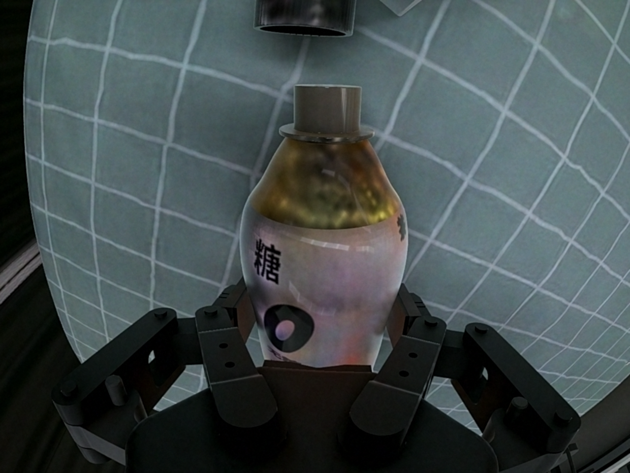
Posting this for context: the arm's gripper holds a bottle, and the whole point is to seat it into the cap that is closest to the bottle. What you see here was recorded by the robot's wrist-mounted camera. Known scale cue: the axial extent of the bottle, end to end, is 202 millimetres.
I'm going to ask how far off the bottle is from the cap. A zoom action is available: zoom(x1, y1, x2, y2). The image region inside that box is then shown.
zoom(180, 0, 560, 380)
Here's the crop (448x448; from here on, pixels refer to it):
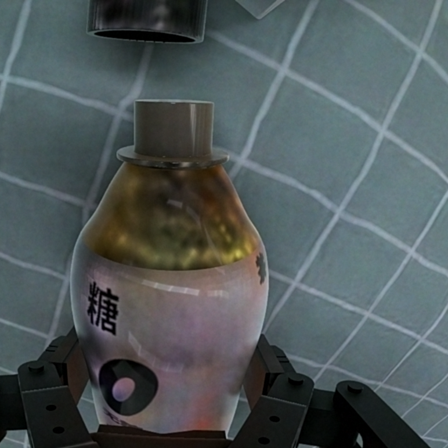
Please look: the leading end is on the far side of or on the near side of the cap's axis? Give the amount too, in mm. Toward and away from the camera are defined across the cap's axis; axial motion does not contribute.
Hard to tell from this view: somewhere between 5.0 mm to the near side and 6.0 mm to the far side. I'd look again from closer, or from another side.
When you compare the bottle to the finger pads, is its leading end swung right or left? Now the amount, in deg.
Left, 0.6 deg
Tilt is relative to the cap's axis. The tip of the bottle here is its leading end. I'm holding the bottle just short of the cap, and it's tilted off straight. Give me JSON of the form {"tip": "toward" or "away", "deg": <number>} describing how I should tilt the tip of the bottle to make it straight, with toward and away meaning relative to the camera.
{"tip": "toward", "deg": 1.7}
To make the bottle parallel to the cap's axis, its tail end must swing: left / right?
Left
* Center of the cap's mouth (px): (144, 36)
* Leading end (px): (174, 100)
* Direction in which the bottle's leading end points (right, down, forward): [0.01, -0.87, -0.50]
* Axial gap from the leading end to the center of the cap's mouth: 17.8 mm
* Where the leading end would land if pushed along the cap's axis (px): (180, 38)
